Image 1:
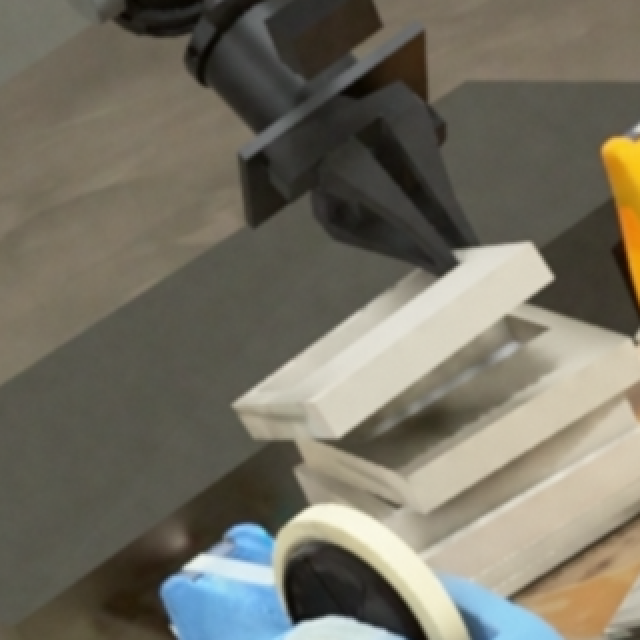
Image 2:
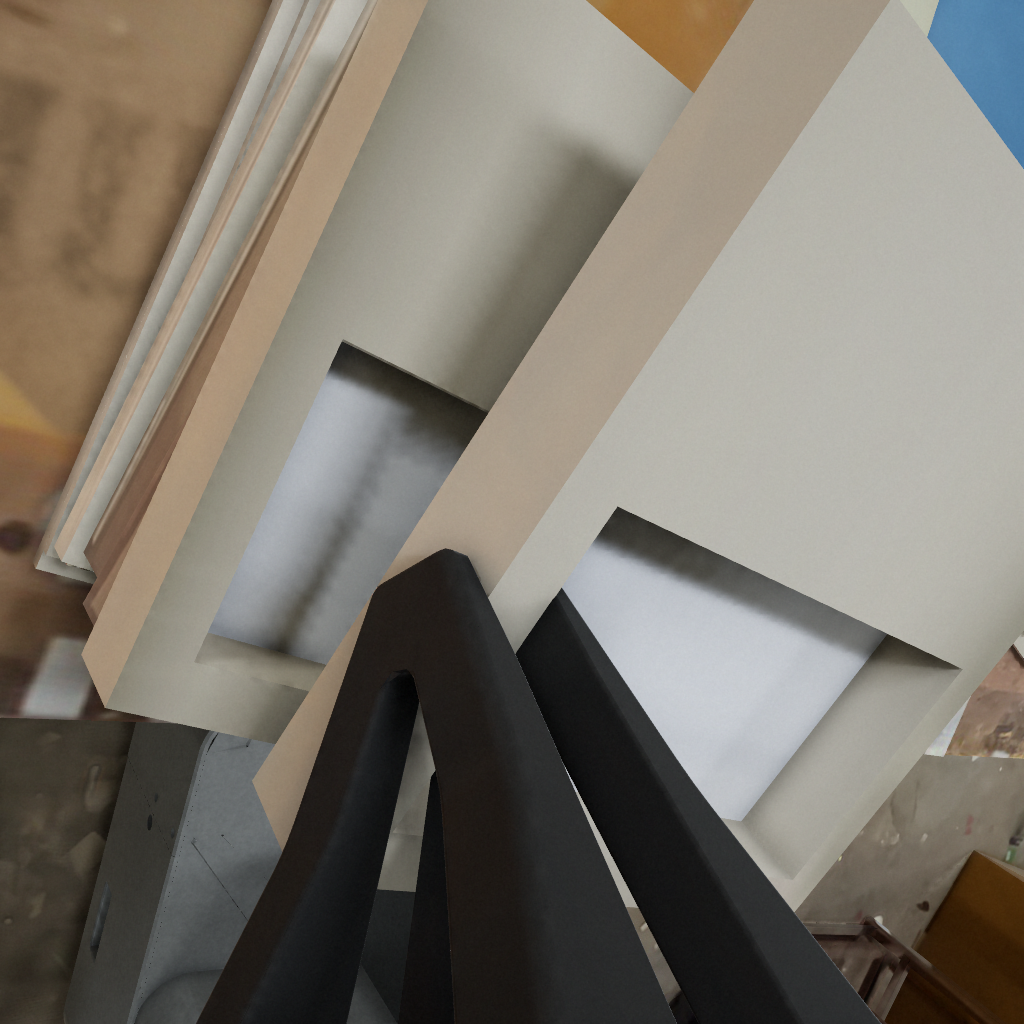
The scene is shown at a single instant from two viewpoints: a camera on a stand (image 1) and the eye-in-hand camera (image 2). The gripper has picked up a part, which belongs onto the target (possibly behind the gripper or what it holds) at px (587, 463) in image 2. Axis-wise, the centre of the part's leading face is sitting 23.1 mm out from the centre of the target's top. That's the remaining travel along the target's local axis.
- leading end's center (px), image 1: (402, 360)
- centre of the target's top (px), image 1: (458, 384)
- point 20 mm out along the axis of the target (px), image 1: (440, 345)
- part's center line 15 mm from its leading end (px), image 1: (383, 331)
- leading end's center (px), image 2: (745, 543)
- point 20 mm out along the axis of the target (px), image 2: (661, 496)
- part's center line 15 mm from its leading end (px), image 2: (808, 594)
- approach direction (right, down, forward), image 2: [-0.51, -0.29, 0.81]
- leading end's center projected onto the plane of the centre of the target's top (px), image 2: (657, 502)
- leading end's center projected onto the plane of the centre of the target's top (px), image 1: (423, 405)

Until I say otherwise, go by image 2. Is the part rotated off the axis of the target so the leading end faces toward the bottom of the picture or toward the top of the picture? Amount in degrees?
up, 12 deg

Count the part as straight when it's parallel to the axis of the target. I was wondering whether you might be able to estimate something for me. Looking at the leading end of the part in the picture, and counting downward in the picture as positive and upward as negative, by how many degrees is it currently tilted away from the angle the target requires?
-12°

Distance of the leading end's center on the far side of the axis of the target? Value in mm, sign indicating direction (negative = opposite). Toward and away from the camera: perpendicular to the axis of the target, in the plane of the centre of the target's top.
18.4

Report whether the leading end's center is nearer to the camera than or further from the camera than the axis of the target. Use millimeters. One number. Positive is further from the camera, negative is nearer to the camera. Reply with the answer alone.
18.4

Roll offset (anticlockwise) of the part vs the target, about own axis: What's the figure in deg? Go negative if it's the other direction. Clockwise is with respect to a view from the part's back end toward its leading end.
-1

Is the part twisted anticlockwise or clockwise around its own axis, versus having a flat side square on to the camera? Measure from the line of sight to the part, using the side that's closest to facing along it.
anticlockwise

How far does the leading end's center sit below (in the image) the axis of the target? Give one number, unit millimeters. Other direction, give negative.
1.2

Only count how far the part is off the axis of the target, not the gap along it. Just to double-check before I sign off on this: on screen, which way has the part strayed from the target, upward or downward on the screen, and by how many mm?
Downward, 1.2 mm

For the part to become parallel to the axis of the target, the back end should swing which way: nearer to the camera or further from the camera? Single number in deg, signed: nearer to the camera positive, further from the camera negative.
5
